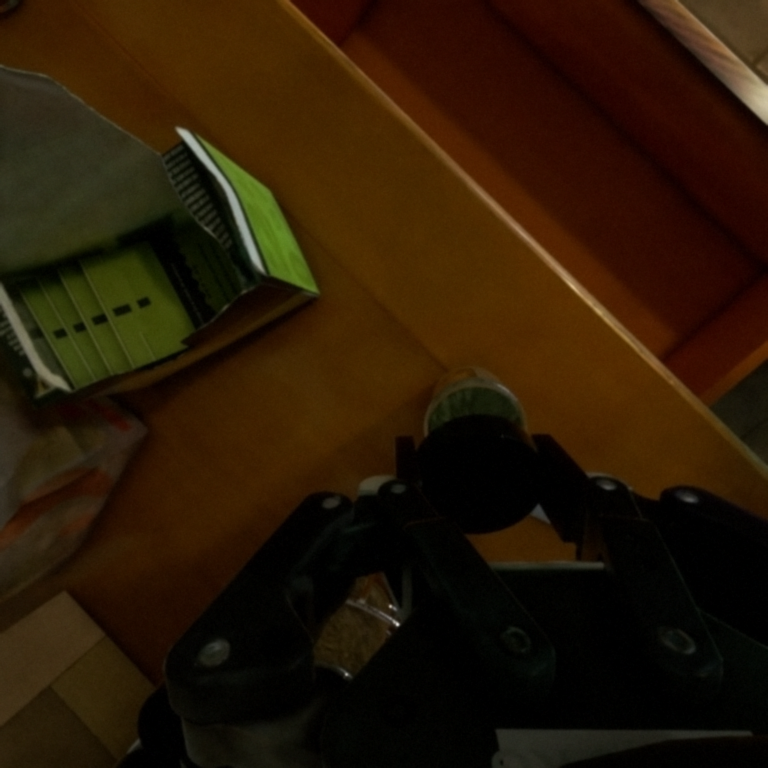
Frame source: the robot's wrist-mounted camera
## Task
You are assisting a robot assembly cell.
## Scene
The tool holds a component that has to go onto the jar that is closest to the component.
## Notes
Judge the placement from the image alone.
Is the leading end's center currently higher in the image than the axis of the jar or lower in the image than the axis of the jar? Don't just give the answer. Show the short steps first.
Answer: Leading end at (474, 465), jar at (475, 430)
Gap along the axis ≈ 22.2 mm
Pushed straight on, it lands at (472, 450)
Its miss has a component of 19.6 px toward the bottom of the picture
Scale that way ≈ 2.37 px/mm
Offset = 19.6 / 2.37 = 8.3 mm
=> Lower
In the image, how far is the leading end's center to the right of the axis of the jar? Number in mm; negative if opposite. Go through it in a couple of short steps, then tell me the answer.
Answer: Leading end at (474, 465), jar at (475, 430)
Gap along the axis ≈ 22.2 mm
Pushed straight on, it lands at (472, 450)
Its miss has a component of 3.1 px to the left
Scale that way ≈ 2.46 px/mm
Offset = 3.1 / 2.46 = 1.3 mm
=> -1.3
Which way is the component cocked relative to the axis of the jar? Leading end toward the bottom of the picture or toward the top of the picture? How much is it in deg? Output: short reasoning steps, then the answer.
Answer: Leading end at (474, 465)
10 mm back along its center line: (479, 484)
If it were straight, that would be at (475, 474)
The difference has a component of 10.6 px toward the bottom of the picture
At about 2.81 px/mm, that's 10.6 / 2.81 = 3.8 mm
Its tail end leans asin(3.8 / 10) = 22° that way, so its leading end points toward the top of the picture
=> Up, 22°
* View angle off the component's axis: 40°
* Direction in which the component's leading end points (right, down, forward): [0.01, -0.48, 0.88]
